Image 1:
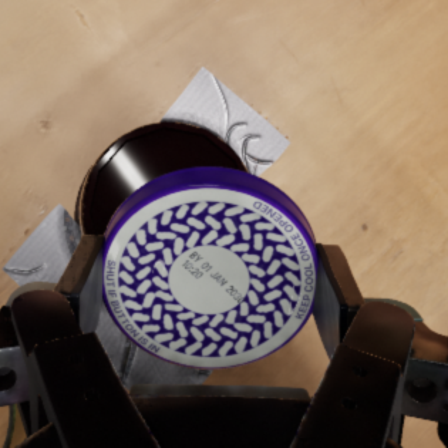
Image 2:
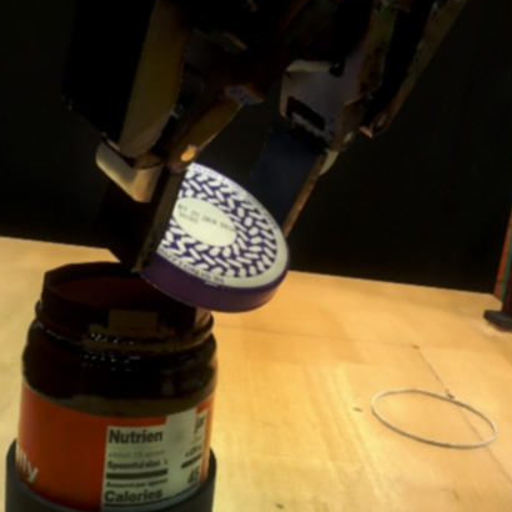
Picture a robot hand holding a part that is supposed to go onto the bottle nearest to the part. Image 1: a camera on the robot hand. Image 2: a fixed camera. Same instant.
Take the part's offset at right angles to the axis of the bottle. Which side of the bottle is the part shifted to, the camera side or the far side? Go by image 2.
The camera side, 3.9 mm.

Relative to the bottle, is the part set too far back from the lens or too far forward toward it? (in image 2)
Too far forward toward the lens, 3.9 mm.

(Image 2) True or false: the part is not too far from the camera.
True

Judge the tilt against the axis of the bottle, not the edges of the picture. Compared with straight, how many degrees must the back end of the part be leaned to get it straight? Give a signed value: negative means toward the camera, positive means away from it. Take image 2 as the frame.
+26°

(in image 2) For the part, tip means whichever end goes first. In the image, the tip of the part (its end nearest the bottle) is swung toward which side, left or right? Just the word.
left

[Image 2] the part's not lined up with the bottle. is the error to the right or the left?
to the right
